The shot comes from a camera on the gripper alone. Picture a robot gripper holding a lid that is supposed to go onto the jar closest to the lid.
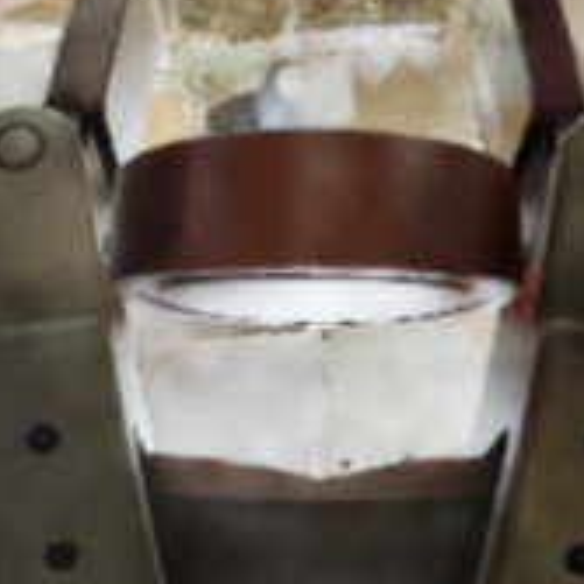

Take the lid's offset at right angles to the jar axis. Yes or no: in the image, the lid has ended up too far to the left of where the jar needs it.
Yes

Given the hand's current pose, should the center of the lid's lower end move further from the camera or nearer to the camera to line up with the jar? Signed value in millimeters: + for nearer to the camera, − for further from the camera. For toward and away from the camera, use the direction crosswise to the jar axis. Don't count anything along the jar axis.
-6

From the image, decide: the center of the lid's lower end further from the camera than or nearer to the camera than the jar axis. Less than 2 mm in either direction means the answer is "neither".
nearer

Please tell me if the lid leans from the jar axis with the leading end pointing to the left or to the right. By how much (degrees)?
right, 7 degrees

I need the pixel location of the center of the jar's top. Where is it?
[344, 171]

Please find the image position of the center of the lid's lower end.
[316, 192]

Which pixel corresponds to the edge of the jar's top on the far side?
[347, 208]

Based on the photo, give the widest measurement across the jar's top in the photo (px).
323 px

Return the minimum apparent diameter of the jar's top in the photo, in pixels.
89 px

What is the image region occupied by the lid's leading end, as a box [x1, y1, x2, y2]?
[115, 125, 516, 235]

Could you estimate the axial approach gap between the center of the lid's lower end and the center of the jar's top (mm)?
4 mm

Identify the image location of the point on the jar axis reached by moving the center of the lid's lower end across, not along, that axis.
[348, 201]
